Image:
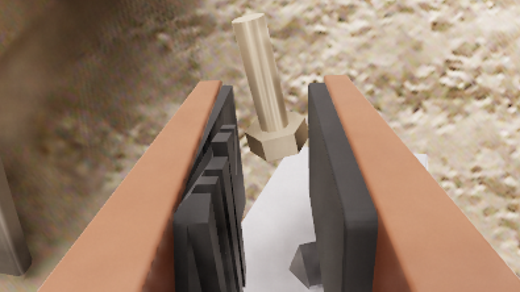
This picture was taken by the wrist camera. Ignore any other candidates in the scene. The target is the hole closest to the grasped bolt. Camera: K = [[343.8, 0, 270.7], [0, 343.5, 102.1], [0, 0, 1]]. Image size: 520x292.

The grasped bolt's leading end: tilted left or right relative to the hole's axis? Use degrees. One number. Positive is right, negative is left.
0
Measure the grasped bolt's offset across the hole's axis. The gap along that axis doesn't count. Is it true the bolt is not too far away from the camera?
No
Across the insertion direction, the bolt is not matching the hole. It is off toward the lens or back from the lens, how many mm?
Back from the lens, 3 mm.
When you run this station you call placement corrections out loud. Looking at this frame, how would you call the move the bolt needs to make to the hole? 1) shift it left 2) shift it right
2
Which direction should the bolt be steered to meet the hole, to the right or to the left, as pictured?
It should be steered to the right.
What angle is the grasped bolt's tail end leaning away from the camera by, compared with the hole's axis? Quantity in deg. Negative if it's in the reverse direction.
0
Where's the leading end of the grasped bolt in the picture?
[279, 143]
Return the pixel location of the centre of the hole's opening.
[319, 262]
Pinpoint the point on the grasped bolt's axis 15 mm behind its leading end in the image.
[262, 76]
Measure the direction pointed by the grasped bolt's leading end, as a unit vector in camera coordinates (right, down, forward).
[0.22, 0.89, 0.40]
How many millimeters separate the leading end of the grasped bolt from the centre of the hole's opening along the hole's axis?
32 mm
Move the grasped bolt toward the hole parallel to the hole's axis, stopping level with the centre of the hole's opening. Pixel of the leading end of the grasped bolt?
[306, 254]
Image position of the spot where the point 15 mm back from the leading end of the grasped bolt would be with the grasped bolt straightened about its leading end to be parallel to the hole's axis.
[263, 76]
